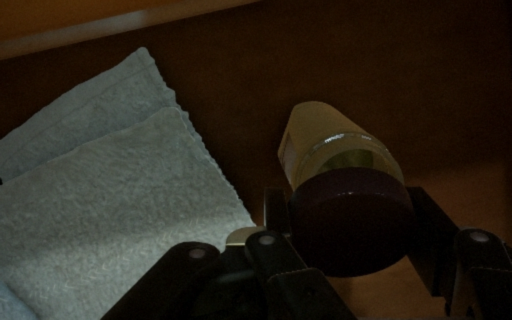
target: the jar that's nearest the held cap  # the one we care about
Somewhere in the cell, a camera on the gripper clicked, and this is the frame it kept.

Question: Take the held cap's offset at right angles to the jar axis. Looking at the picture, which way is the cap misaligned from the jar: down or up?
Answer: Down
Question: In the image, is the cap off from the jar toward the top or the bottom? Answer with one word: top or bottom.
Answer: bottom
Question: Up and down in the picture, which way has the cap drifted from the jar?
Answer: Down
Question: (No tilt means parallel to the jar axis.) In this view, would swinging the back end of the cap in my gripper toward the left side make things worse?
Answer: Yes
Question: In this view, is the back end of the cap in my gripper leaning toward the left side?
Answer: Yes
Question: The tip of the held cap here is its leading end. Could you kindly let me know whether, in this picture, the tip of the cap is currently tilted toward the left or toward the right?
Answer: The tip is tilted toward the right.
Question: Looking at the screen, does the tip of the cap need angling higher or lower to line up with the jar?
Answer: Lower
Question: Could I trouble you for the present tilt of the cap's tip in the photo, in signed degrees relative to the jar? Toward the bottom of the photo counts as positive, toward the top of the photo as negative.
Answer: -24.9°
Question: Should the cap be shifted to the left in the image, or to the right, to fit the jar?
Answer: It should be shifted to the right.
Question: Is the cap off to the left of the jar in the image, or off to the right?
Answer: It's off to the left.
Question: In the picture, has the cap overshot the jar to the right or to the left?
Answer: It has overshot to the left.
